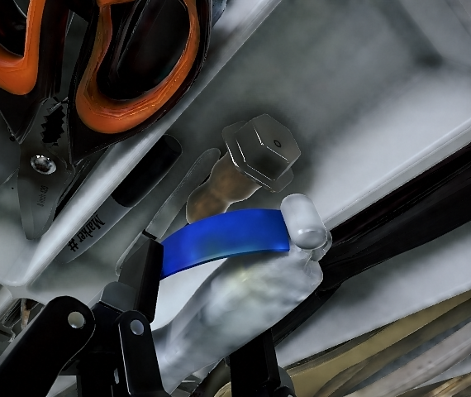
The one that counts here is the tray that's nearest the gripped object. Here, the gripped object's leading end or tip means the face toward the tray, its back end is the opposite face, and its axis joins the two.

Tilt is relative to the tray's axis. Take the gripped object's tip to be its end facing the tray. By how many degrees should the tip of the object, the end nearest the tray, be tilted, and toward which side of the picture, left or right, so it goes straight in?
5.2° to the right
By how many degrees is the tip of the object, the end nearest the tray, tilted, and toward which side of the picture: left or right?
5.2° to the left
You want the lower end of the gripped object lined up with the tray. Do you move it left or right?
left
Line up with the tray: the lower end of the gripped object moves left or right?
left
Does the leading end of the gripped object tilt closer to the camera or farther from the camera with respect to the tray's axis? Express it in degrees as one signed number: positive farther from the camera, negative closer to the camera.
+6.8
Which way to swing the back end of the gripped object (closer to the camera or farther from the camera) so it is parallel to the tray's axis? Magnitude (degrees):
farther, 6.8 degrees
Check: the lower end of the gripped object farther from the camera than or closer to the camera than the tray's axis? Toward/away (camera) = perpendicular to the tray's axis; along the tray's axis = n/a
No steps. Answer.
farther
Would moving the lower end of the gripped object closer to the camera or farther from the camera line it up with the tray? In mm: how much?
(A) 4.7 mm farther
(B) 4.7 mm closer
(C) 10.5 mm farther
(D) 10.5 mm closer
D
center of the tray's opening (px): x=197, y=221
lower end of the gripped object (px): x=190, y=287
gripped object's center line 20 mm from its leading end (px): x=190, y=323
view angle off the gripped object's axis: 46.6 degrees
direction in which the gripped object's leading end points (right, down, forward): [-0.02, -0.53, 0.85]
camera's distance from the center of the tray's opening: 18.4 cm
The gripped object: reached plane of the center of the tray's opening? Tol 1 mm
no
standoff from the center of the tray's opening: 34.7 mm
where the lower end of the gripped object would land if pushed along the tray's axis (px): x=198, y=236
